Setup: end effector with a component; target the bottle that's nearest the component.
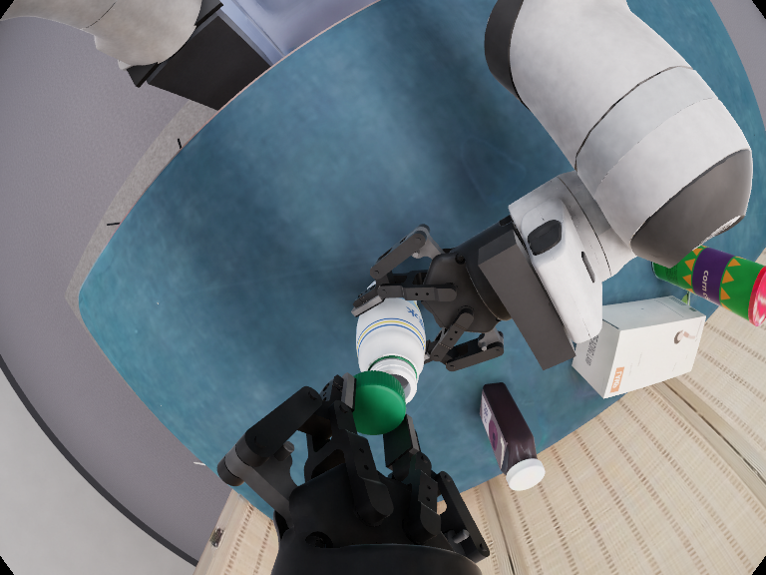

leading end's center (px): (373, 397)
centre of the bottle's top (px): (392, 389)
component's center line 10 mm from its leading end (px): (373, 405)
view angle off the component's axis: 34°
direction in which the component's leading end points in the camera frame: [-0.03, -0.26, 0.97]
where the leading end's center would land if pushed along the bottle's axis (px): (373, 386)
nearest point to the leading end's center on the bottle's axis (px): (392, 399)
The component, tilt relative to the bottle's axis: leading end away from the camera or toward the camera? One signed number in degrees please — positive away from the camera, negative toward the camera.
2
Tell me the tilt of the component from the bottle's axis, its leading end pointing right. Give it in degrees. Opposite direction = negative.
-2
